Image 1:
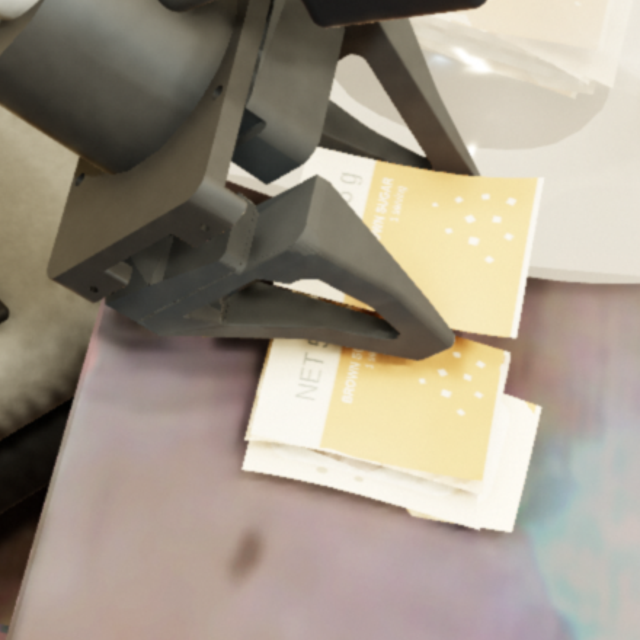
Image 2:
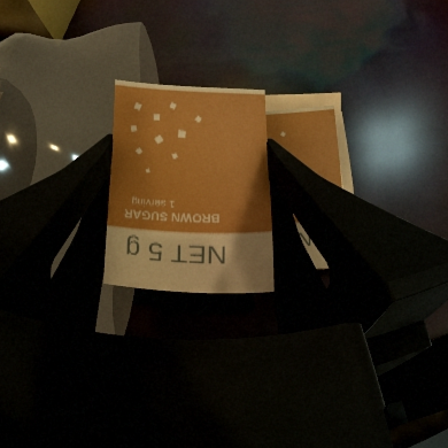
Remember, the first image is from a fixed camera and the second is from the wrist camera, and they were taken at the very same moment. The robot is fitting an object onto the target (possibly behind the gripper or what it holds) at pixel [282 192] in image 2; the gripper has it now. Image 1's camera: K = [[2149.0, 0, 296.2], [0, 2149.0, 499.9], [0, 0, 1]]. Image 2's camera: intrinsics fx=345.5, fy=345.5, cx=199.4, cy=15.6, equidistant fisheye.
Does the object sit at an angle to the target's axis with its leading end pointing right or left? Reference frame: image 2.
left
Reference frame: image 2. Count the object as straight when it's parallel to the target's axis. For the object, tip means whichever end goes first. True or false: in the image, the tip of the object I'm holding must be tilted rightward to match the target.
True
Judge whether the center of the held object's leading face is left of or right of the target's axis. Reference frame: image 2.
left
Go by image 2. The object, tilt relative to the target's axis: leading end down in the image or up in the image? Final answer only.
up
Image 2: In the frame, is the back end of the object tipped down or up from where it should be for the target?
down
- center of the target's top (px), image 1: (378, 384)
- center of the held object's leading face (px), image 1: (407, 253)
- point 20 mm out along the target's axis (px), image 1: (393, 340)
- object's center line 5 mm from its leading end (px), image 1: (409, 242)
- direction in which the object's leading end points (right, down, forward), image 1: [-0.08, 0.48, 0.87]
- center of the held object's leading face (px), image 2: (199, 188)
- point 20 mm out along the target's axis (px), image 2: (292, 183)
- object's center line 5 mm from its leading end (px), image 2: (200, 187)
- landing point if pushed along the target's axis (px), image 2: (203, 197)
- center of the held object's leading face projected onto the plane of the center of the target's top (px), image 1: (391, 302)
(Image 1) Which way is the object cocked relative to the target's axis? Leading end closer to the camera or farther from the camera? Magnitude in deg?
farther, 5.1°
